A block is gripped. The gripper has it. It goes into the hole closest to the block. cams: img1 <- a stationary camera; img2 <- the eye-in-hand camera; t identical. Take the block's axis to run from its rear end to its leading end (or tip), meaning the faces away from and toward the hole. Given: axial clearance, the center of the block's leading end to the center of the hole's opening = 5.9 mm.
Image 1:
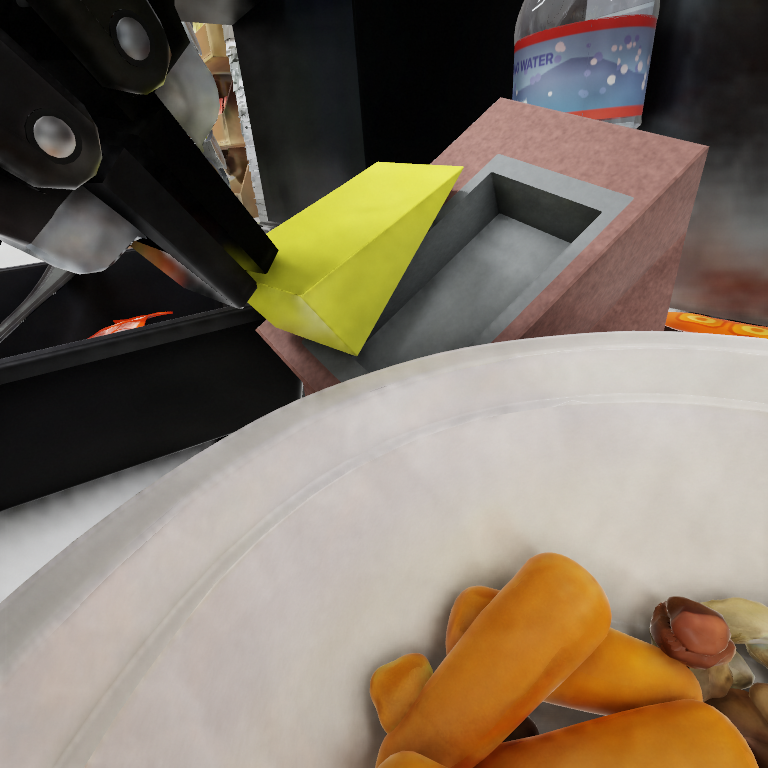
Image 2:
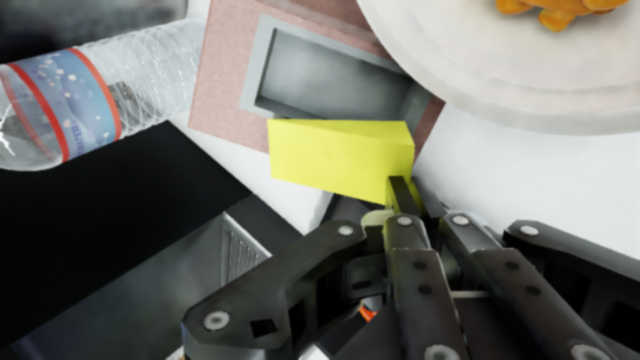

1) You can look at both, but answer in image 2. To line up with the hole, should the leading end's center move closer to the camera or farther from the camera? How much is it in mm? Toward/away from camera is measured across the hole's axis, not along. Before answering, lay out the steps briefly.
Image 2: leading end at x=335, y=150, hole at x=335, y=94
Image 1: leading end at x=368, y=248, hole at x=453, y=276
Let g be the gap along the axis, d the offset away from image 2's camera, and s the offset to the right in image 2
s ≈ 2.7 mm
In image 2 it looks 25.1 mm out along the axis: 0.3 g + 0.95 d - 0.02 s = 25.1
In image 1 it looks 15.5 mm out along the axis: 0.68 g + 0.52 d - 0.51 s = 15.5
Solving: g = 6.0 mm, d = 24.6 mm
Answer: Closer, 24.6 mm

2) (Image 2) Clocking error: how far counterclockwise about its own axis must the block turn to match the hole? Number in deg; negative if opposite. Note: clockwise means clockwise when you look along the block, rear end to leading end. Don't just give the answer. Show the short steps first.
Across its leading end, its midline runs from x=269, y=149 to x=401, y=151
Matched to the hole, that would run from x=271, y=130 to x=396, y=169
So it's rolled about 18° counterclockwise
Answer: -18

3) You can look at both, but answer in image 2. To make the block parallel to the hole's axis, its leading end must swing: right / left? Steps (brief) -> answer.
Leading end at x=335, y=150
20 mm back along its center line: x=336, y=170
If it were straight, that would be at x=333, y=170
The difference has a component of 2.6 px right
At about 2.4 px/mm, that's 2.6 / 2.4 = 1.1 mm
Its rear end leans asin(1.1 / 20) = 3° that way, so its leading end points left
Answer: Right

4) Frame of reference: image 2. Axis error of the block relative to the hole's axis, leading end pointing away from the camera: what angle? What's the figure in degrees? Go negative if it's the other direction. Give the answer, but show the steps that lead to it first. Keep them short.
If it were straight, the block would be seen about 25° from end-on
It's seen about 25° from end-on
Its rear end leans 25 - 25 = 0°
Answer: 0

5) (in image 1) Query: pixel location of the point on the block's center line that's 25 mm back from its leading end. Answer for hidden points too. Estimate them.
x=324, y=177

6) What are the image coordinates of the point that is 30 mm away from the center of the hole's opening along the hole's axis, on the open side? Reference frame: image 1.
x=419, y=180

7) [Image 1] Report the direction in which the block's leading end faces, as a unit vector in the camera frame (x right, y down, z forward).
[0.38, 0.40, 0.83]

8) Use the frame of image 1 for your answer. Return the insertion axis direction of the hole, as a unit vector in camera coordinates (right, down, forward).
[0.36, 0.45, 0.82]

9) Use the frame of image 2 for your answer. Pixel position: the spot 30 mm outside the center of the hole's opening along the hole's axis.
x=332, y=118

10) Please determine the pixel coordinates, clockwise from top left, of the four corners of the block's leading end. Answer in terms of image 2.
x=267, y=118, x=405, y=120, x=398, y=180, x=270, y=177

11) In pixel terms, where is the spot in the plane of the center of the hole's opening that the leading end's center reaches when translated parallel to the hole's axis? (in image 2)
x=335, y=145

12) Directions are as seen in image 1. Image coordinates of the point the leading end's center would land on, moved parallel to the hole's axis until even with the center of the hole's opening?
x=376, y=263
